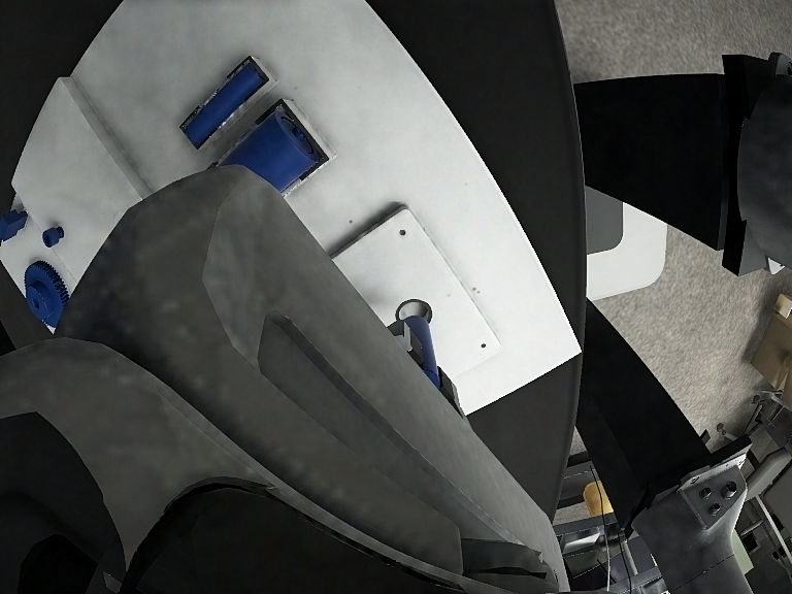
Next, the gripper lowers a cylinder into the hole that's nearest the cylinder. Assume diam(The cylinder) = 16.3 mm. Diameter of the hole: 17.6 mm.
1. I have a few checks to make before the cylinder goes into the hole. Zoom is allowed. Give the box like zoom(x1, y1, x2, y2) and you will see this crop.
zoom(360, 250, 470, 360)
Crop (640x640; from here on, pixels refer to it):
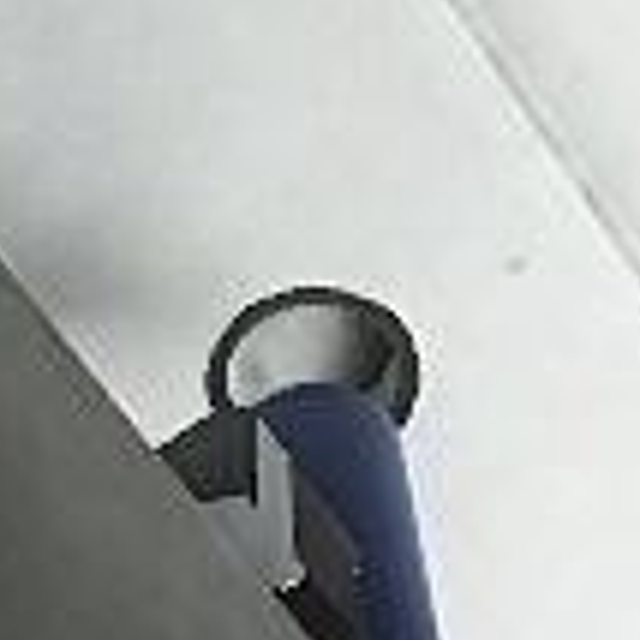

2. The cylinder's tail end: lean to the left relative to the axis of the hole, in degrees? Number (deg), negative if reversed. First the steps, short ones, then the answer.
Leading end at [314, 459]
10 mm back along its center line: [321, 512]
If it were straight, that would be at [319, 520]
The difference has a component of 1.8 px to the right
At about 11.41 px/mm, that's 1.8 / 11.41 = 0.2 mm
Its tail end leans asin(0.2 / 10) = 1° that way, so its leading end points to the left
Final answer: -1

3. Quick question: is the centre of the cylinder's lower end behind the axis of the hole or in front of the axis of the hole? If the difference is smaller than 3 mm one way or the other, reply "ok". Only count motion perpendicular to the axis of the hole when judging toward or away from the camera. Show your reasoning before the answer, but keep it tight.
Leading end at [314, 459], hole at [313, 381]
Gap along the axis ≈ 21.9 mm
Pushed straight in, it lands at [305, 341]
Its miss has a component of 39.8 px toward the viewer
Scale that way ≈ 8.52 px/mm
Offset = 39.8 / 8.52 = 4.7 mm
Final answer: In front
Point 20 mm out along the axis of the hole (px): [323, 489]
